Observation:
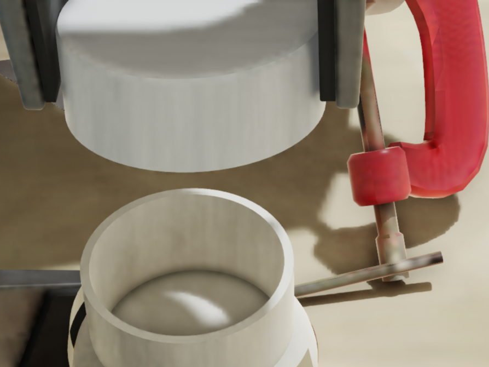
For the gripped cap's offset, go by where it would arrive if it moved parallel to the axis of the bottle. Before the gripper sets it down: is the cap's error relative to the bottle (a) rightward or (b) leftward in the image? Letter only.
a
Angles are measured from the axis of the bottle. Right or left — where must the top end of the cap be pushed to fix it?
It must be pushed to the left.
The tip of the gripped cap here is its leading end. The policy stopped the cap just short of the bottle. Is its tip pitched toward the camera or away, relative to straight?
Its tip is pitched toward the camera.
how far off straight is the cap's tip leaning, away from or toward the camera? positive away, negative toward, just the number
-10°
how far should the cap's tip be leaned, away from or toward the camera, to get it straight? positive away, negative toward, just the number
+10°
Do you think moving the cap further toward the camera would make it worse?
No
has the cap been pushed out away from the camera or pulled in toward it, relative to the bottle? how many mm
pushed out away from the camera, 7.4 mm
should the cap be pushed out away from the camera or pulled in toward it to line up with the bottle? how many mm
pulled in toward the camera, 7.4 mm
